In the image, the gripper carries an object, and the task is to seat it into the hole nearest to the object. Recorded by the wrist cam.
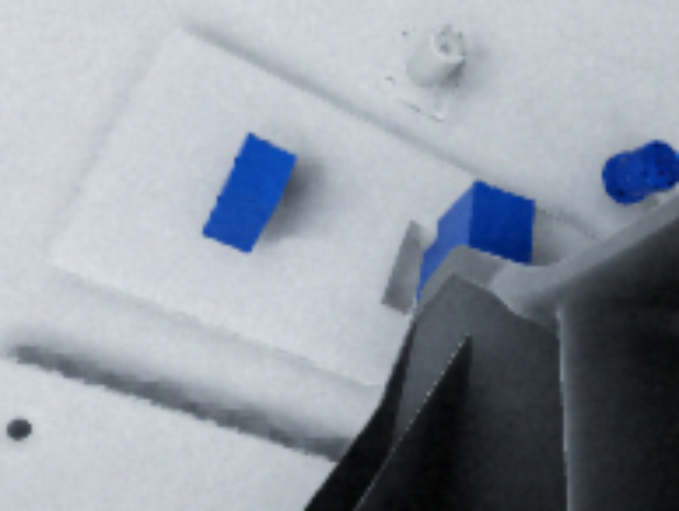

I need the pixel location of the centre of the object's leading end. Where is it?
(437, 295)
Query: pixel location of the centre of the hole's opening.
(417, 270)
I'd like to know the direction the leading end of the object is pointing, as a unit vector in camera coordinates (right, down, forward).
[-0.39, 0.37, 0.84]
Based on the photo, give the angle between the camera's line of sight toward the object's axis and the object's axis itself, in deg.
30
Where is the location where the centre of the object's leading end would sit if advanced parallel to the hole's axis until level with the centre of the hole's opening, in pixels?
(427, 297)
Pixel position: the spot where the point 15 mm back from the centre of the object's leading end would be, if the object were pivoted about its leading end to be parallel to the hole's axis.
(471, 287)
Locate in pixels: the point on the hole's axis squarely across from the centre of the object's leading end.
(427, 266)
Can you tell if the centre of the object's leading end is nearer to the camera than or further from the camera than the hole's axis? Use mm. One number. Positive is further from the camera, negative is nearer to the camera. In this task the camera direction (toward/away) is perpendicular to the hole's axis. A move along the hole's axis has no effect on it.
+0.4
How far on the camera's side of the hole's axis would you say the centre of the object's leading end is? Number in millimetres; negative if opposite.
-0.4
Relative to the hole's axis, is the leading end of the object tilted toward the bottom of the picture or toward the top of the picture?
Down
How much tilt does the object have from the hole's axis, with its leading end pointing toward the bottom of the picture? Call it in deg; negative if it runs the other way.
+13
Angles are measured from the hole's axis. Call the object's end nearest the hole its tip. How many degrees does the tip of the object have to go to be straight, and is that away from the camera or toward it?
4°, away from the camera
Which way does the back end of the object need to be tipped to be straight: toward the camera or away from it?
The back end needs to be tipped toward the camera.
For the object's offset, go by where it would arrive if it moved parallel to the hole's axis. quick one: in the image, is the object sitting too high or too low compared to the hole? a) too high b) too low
b
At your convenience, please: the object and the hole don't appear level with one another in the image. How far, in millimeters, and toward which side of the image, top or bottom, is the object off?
Toward the bottom, 6.0 mm
